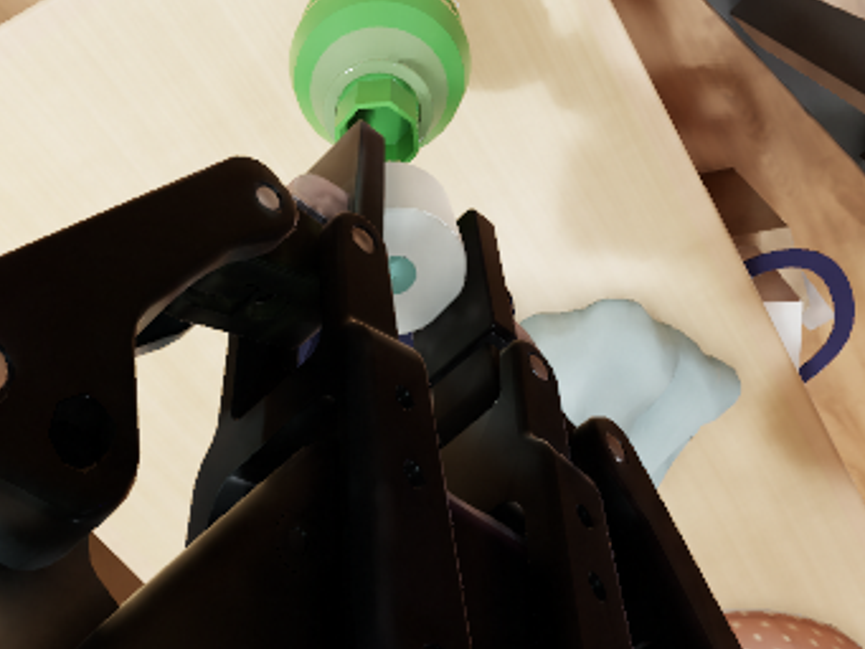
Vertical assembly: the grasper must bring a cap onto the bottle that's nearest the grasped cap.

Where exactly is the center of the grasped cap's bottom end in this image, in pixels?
x=387, y=218

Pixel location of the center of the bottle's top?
x=377, y=140

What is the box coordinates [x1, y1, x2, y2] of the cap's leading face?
[321, 159, 450, 275]

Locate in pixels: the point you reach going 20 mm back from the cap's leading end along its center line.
x=394, y=273

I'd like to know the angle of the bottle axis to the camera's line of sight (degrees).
27 degrees

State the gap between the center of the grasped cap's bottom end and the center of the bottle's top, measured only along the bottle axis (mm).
35.3 mm

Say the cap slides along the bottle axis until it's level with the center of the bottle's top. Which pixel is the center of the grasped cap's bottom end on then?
x=388, y=146

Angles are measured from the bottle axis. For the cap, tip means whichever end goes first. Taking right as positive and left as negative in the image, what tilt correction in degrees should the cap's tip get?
5°

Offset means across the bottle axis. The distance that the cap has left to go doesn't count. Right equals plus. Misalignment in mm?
3.1 mm

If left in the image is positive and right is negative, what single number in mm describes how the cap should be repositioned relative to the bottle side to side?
+3.1 mm

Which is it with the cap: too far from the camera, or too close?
Too far from the camera, 1.7 mm.

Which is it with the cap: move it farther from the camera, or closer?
Move it closer to the camera, 1.7 mm.
